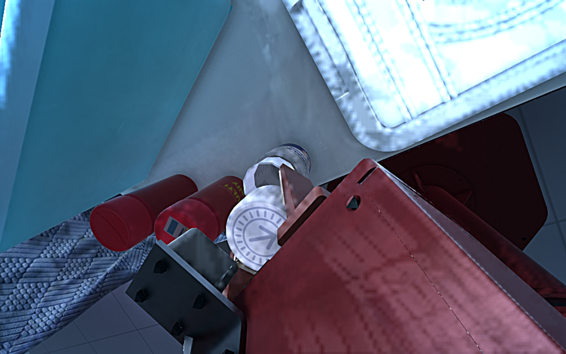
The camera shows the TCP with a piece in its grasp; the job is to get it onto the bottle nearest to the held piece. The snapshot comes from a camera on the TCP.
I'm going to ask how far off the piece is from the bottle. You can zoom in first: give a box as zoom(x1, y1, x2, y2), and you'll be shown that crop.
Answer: zoom(230, 130, 400, 300)
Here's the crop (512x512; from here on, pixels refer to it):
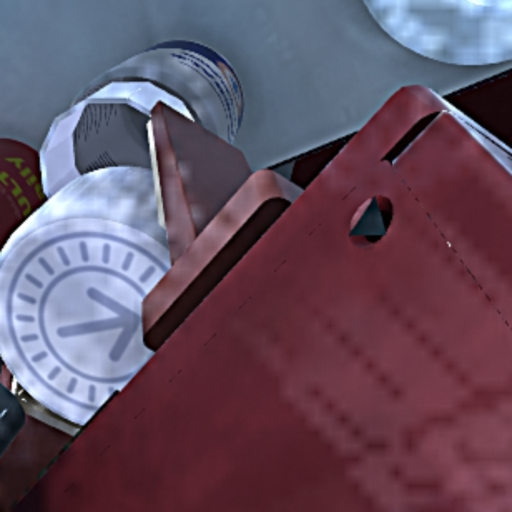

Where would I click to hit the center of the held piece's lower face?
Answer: (134, 270)

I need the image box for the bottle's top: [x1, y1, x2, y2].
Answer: [40, 97, 189, 246]

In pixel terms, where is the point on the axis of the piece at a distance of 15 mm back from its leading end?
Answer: (113, 303)

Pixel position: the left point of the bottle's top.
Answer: (39, 167)

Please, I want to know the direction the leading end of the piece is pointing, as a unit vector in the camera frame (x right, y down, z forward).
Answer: [0.24, -0.25, 0.94]

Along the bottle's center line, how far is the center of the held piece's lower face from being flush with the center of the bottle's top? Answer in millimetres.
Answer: 30.7 mm

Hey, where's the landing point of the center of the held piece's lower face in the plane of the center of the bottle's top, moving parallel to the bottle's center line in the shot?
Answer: (167, 217)

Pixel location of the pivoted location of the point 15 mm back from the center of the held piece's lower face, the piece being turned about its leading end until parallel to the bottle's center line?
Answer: (113, 304)

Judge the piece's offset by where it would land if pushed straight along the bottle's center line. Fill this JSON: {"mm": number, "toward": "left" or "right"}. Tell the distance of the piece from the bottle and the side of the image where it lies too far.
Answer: {"mm": 14.2, "toward": "right"}

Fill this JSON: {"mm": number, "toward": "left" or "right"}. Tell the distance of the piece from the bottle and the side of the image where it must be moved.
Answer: {"mm": 14.2, "toward": "left"}

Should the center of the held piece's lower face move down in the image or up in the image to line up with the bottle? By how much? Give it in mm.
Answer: 10.6 mm up

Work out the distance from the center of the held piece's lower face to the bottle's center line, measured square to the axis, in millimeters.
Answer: 17.7
